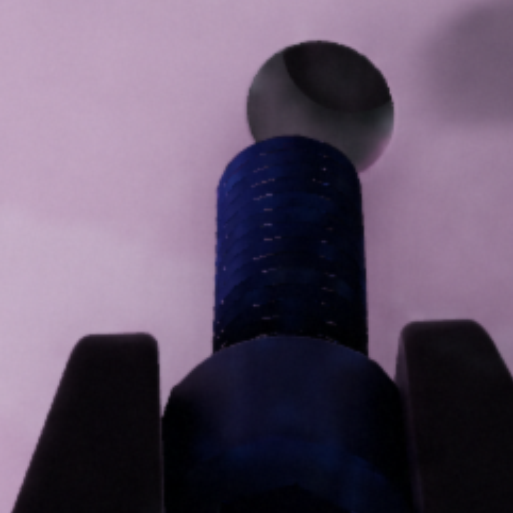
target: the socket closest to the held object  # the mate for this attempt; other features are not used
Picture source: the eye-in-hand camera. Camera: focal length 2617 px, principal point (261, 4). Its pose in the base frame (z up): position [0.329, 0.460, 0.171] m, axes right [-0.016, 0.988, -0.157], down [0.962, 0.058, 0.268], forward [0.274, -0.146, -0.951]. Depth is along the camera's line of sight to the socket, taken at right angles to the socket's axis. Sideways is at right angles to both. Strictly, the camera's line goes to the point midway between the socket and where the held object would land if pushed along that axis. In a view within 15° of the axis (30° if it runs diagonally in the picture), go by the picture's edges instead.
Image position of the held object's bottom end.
(289, 187)
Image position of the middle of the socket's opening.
(320, 112)
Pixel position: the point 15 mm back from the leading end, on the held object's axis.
(288, 357)
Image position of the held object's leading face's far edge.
(261, 241)
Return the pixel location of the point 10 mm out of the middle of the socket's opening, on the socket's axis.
(297, 165)
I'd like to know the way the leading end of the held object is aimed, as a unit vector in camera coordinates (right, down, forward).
[0.01, -0.53, 0.85]
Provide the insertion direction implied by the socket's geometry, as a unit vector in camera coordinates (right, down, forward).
[0.16, -0.27, 0.95]
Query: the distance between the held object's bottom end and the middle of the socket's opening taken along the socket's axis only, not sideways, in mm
12.2 mm
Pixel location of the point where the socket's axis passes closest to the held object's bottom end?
(291, 178)
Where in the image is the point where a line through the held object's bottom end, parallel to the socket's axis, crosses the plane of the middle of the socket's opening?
(318, 121)
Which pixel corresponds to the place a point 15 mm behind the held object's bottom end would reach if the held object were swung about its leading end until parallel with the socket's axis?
(246, 285)
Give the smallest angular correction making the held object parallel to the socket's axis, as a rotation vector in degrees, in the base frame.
[8, -16, 0]
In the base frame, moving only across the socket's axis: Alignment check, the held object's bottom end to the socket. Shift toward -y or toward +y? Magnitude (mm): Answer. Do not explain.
+y, 0.1 mm
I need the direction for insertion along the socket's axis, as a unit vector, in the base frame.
[0.00, 0.00, -1.00]
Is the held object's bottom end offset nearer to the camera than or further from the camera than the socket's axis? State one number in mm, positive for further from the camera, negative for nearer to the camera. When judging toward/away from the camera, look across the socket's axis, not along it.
0.6
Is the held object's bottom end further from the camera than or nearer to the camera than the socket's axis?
Further
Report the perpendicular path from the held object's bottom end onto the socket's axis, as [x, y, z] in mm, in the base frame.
[-0.6, 0.1, 0.0]
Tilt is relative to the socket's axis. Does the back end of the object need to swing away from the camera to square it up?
No
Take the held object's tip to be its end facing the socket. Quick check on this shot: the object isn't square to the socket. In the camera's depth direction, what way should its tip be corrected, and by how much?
Away from the camera, 12°
